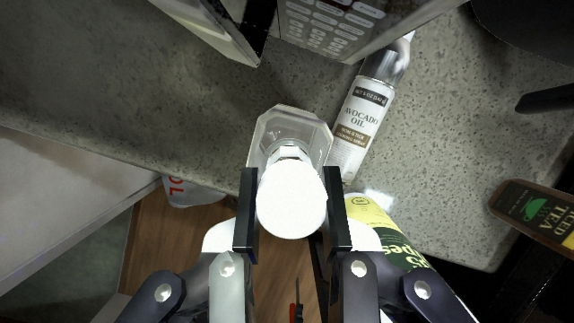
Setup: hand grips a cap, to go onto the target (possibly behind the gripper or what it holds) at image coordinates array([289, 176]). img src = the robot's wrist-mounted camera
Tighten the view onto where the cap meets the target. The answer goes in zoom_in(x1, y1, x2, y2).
zoom_in(230, 120, 360, 250)
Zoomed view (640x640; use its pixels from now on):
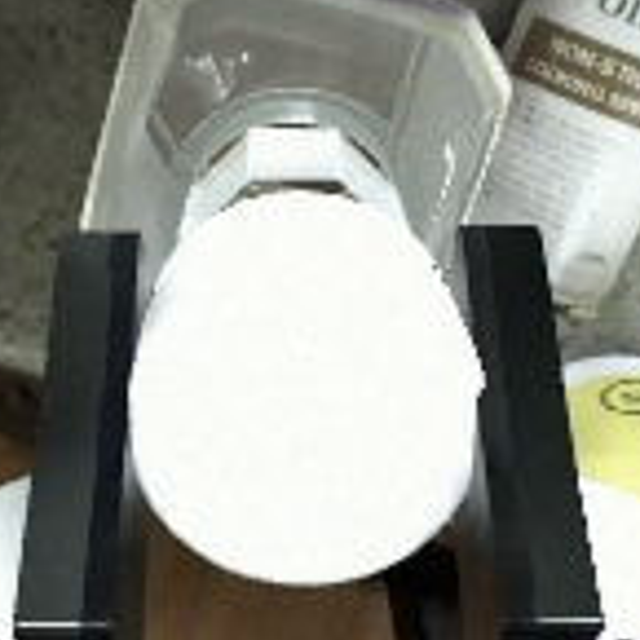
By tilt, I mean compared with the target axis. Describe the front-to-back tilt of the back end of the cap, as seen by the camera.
Leaning toward the camera
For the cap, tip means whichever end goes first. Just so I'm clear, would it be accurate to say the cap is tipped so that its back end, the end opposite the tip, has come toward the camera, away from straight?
Yes
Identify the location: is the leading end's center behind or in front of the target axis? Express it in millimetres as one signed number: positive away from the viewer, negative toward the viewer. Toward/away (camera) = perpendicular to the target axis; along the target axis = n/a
4.1
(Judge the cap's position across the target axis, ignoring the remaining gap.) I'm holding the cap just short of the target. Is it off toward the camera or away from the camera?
It's off away from the camera.
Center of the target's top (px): (294, 278)
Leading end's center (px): (299, 344)
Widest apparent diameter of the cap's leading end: 316 px
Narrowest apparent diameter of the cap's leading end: 295 px
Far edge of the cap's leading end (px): (304, 490)
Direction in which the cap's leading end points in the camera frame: [-0.01, -0.22, 0.98]
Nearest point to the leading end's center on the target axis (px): (295, 306)
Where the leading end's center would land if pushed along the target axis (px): (298, 313)
